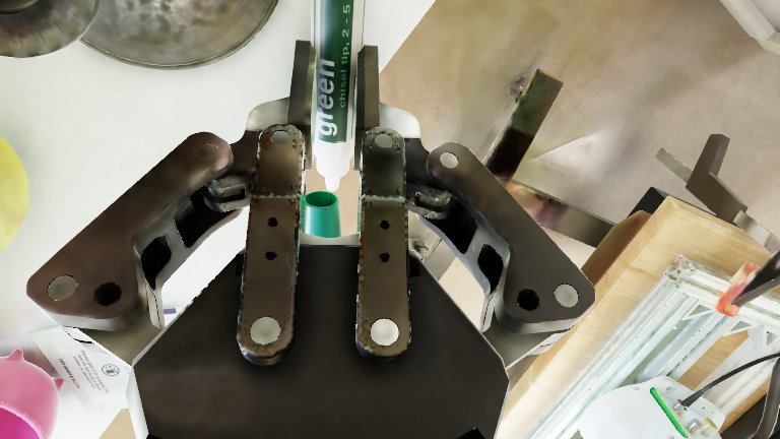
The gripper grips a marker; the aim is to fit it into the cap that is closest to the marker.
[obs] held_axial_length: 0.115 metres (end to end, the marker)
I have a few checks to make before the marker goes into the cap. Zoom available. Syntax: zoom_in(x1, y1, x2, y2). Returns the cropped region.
zoom_in(250, 90, 400, 240)
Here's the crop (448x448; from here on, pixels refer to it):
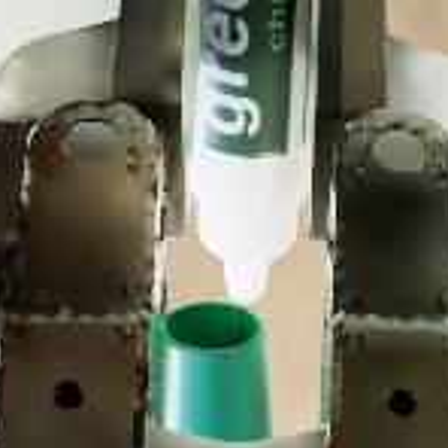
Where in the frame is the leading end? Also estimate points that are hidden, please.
(245, 301)
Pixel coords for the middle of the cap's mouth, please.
(211, 326)
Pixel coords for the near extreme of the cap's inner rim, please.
(211, 350)
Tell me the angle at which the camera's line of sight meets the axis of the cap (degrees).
60 degrees
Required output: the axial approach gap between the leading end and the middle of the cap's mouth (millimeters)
5.2 mm
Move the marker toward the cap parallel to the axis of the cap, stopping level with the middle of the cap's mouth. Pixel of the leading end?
(244, 334)
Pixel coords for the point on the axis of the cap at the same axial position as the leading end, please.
(212, 293)
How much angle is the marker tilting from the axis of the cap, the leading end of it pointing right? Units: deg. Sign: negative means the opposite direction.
-1
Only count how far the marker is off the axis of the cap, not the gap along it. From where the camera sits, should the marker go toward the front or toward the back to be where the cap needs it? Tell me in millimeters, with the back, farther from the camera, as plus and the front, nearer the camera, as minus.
+2.1 mm
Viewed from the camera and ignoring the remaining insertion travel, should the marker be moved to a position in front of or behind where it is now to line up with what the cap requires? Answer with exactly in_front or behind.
behind
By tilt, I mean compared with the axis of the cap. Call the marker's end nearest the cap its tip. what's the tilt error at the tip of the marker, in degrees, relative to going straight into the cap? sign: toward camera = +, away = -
-13°
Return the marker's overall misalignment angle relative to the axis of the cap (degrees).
13 degrees
